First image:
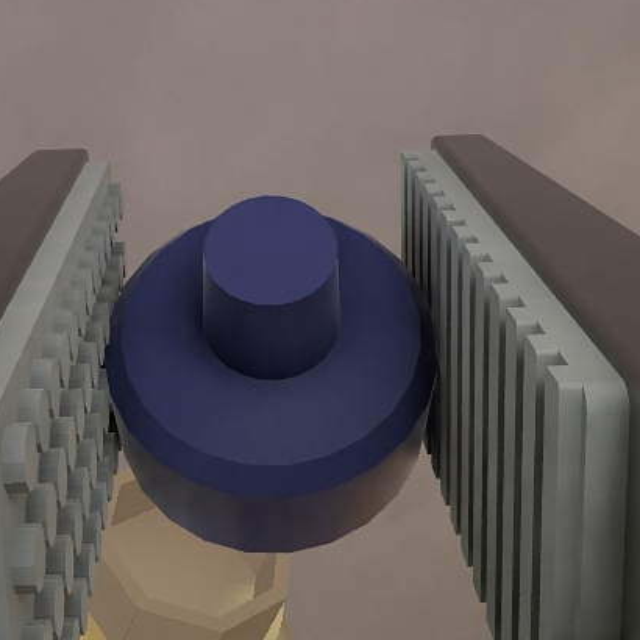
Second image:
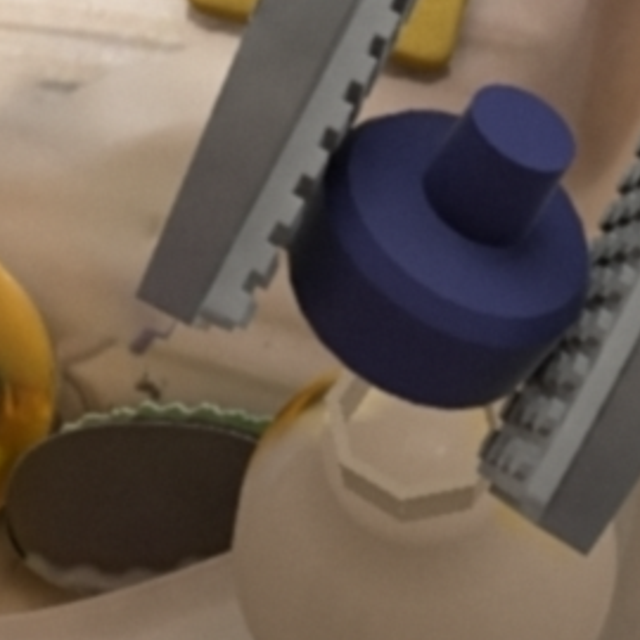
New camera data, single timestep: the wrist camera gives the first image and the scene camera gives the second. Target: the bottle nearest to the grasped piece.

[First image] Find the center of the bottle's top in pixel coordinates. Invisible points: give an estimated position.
(196, 535)

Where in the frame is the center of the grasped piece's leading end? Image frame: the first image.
(273, 404)

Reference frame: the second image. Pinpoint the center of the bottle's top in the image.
(417, 411)

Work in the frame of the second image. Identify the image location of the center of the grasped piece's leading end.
(418, 290)

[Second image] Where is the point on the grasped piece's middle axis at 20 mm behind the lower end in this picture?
(513, 143)

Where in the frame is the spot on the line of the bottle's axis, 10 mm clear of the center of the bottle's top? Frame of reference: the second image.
(414, 366)

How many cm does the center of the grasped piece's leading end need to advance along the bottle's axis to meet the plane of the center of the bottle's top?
2.03 cm

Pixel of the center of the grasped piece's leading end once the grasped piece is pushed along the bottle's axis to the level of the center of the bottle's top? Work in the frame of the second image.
(424, 390)

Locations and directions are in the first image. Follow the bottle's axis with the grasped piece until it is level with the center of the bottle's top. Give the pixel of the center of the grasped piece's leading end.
(199, 558)

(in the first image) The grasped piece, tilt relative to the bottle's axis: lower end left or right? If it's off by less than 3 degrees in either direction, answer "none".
Right

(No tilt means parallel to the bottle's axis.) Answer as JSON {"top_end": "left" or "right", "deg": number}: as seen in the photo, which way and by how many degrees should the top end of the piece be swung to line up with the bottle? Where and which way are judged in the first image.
{"top_end": "right", "deg": 12}

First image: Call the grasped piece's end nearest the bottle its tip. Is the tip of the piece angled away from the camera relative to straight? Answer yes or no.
yes

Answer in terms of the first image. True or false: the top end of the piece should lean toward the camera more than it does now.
False

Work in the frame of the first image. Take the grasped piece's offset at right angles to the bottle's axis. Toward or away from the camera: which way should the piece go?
Away from the camera

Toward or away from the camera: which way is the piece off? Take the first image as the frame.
Toward the camera

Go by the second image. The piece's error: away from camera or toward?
Away from the camera.
